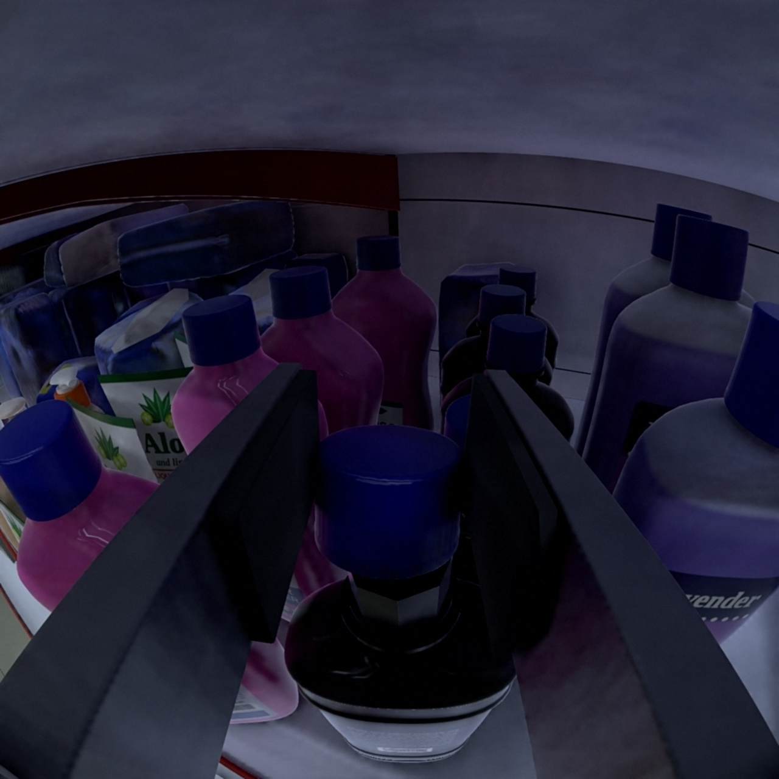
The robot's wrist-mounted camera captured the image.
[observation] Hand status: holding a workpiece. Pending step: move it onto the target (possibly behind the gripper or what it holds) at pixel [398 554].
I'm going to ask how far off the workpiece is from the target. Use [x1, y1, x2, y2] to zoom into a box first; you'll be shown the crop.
[280, 410, 520, 650]
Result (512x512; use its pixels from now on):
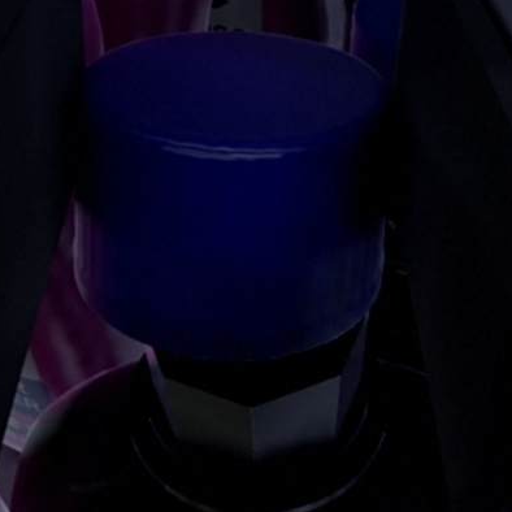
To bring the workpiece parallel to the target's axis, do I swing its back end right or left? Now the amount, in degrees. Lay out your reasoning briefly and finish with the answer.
Bottom at [228, 264]
10 mm back along its center line: [231, 171]
If it were straight, that would be at [222, 191]
The difference has a component of 10.0 px right
At about 11.54 px/mm, that's 10.0 / 11.54 = 0.9 mm
Its back end leans asin(0.9 / 10) = 5° that way, so its bottom points left
=> left, 5 degrees
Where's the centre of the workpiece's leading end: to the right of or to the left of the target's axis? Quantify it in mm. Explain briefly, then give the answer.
Bottom at [228, 264], target at [253, 307]
Gap along the axis ≈ 7.4 mm
Pushed straight on, it lands at [231, 311]
Its miss has a component of 21.6 px left
Scale that way ≈ 10.09 px/mm
Offset = 21.6 / 10.09 = 2.1 mm
=> left, 2.1 mm
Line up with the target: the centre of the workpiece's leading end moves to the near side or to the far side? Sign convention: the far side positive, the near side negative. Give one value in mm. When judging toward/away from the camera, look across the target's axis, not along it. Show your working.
Bottom at [228, 264], target at [253, 307]
Gap along the axis ≈ 7.4 mm
Pushed straight on, it lands at [231, 311]
Its miss has a component of 2.6 px to the near side
Scale that way ≈ 7.87 px/mm
Offset = 2.6 / 7.87 = 0.3 mm
=> 0.3
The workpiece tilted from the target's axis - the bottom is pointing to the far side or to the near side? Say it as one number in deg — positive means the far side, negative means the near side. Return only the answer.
-16
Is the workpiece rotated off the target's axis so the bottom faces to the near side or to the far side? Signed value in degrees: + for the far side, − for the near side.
-16
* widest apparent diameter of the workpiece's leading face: 307 px
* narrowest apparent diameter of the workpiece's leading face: 170 px
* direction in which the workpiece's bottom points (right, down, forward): [-0.03, 0.97, 0.23]
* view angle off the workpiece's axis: 56 degrees
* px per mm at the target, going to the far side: 7.9
